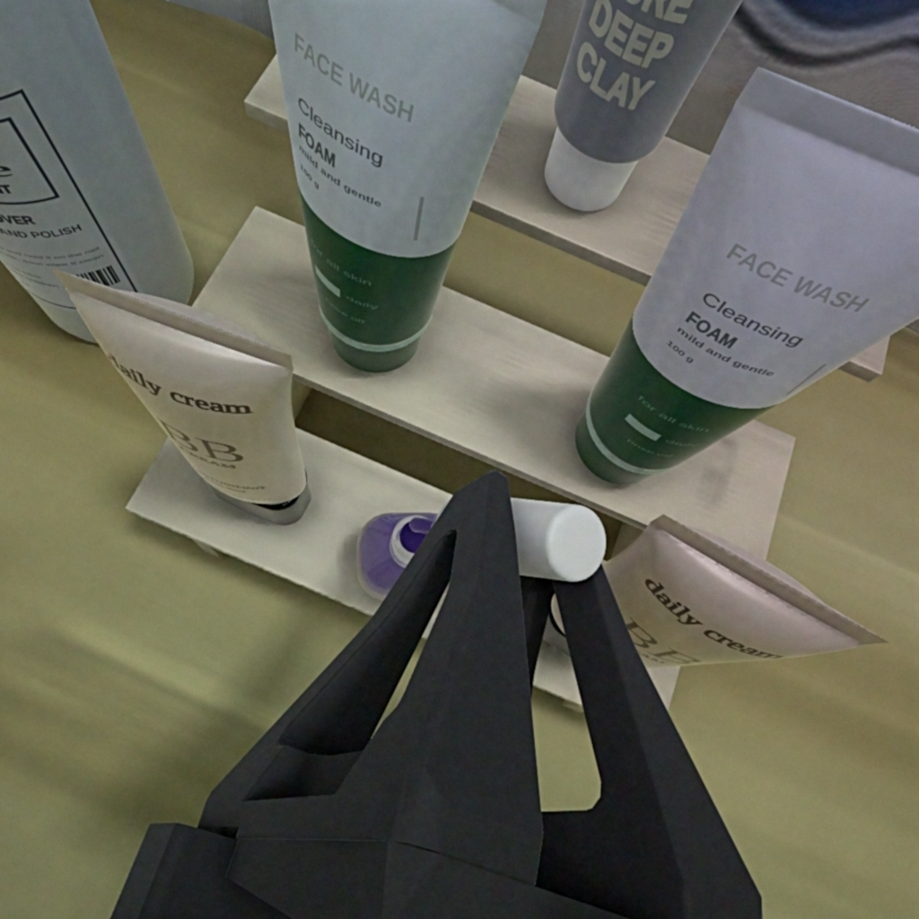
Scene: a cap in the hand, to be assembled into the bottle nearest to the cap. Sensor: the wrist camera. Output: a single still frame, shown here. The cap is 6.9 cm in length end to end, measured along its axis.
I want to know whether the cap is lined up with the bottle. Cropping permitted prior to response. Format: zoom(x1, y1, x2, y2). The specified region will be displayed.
zoom(360, 470, 460, 570)
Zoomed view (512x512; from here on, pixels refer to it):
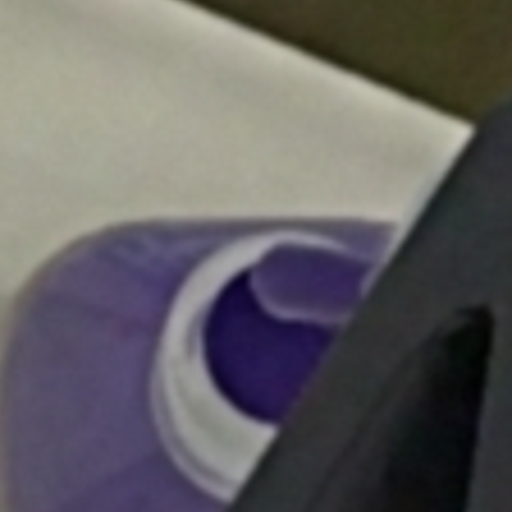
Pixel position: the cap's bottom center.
(275, 277)
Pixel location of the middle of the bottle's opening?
(288, 340)
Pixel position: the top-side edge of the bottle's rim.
(290, 256)
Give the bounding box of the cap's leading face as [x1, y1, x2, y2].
[242, 239, 309, 314]
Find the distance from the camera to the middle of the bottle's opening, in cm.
19.1 cm
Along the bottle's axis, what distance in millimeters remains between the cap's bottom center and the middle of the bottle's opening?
Can't tell exactly from nearly end-on: about 0 to 20 mm. A look from the side would help.
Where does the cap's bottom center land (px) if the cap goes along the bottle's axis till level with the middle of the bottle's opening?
(272, 288)
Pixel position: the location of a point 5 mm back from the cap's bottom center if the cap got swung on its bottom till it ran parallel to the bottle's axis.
(282, 255)
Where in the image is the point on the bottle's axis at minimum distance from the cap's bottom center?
(292, 330)
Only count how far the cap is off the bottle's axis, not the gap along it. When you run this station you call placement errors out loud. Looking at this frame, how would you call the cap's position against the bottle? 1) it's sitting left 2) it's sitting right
1
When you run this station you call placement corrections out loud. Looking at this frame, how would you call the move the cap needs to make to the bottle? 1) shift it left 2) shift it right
2
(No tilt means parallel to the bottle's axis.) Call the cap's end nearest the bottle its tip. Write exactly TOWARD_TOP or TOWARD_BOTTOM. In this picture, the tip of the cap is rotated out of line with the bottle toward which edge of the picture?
TOWARD_TOP
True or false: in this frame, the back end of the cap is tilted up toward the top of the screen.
False
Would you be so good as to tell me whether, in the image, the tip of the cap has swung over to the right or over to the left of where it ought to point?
It has swung 22.7° over to the left.
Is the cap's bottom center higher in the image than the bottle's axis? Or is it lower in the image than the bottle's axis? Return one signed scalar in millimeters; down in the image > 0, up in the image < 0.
-2.8
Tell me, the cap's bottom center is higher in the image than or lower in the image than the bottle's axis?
higher
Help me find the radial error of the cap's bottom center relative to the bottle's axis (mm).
2.9
